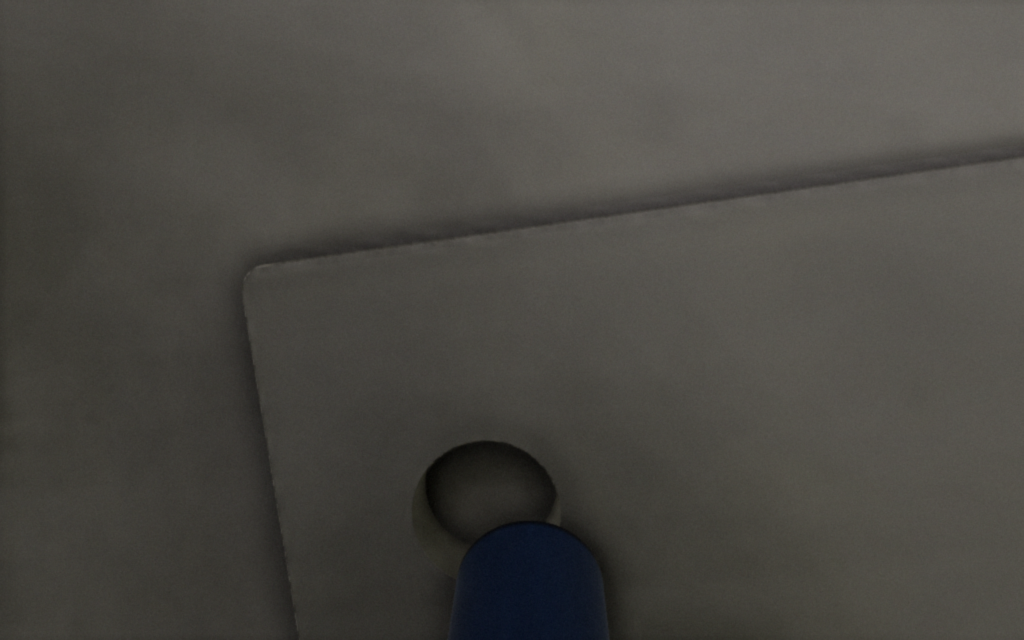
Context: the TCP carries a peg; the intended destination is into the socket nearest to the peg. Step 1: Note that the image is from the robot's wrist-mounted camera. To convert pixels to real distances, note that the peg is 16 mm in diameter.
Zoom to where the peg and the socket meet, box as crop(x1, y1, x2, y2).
crop(330, 230, 740, 640)
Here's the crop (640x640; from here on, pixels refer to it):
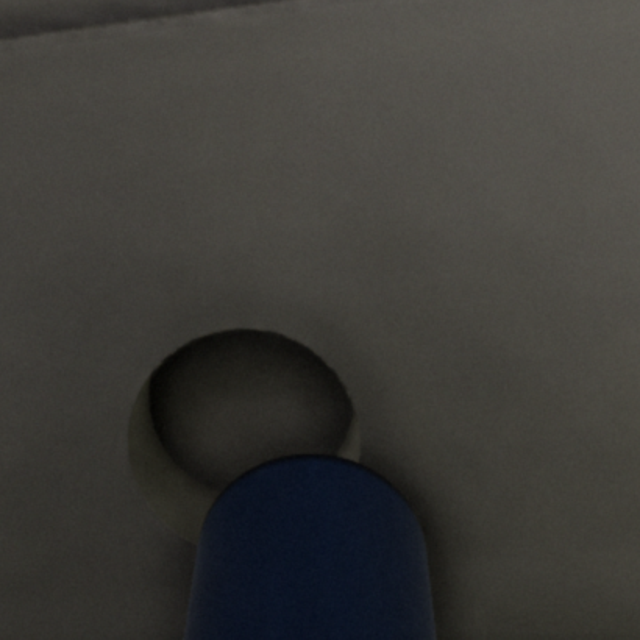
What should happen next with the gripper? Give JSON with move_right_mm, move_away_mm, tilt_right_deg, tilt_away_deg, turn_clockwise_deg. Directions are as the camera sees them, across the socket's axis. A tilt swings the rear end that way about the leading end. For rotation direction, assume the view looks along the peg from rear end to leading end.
{"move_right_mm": -5.4, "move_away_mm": -6.1, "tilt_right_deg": 0, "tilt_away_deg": -11, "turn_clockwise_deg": 0}
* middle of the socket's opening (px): (243, 443)
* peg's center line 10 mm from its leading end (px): (310, 637)
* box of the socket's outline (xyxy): [128, 330, 359, 554]
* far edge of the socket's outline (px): (235, 554)
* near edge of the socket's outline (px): (251, 329)
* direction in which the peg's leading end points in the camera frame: [0.03, -0.28, 0.96]
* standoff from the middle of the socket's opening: 5 mm
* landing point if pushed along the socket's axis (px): (311, 529)
